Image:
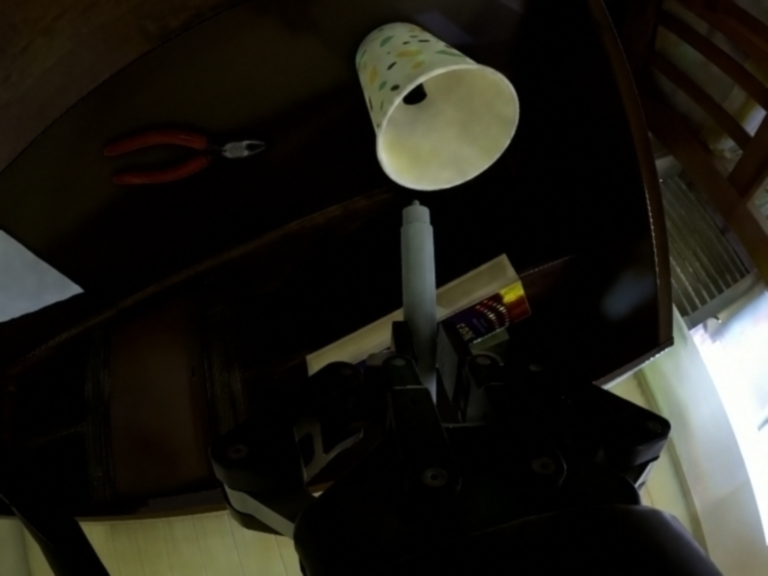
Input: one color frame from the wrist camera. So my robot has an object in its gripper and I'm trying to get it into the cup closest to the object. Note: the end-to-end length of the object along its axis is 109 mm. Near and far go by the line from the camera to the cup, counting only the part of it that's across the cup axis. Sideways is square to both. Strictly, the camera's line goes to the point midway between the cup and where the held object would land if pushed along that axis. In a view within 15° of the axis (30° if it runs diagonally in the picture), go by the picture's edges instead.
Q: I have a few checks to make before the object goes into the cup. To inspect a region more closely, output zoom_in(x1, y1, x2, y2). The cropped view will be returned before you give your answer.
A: zoom_in(240, 0, 600, 360)
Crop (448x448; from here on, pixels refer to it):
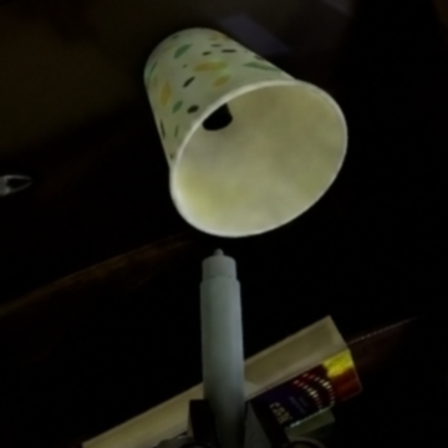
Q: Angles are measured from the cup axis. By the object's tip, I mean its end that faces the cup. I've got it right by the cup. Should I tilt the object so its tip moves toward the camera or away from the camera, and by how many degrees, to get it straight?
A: Tip away from the camera, 6°
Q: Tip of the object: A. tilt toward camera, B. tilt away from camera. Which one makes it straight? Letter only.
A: B
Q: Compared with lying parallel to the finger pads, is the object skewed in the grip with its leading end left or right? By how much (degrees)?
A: 0°
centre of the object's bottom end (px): x=218, y=249
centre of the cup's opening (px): x=264, y=166
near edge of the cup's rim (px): x=230, y=100
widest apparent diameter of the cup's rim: 179 px
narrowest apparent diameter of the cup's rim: 130 px
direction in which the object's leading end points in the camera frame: [0.00, -0.96, 0.27]
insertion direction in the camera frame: [-0.29, -0.82, 0.49]
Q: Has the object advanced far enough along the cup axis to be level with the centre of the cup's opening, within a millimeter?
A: no
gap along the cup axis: 31 mm
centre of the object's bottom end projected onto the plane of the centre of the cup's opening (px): x=195, y=204
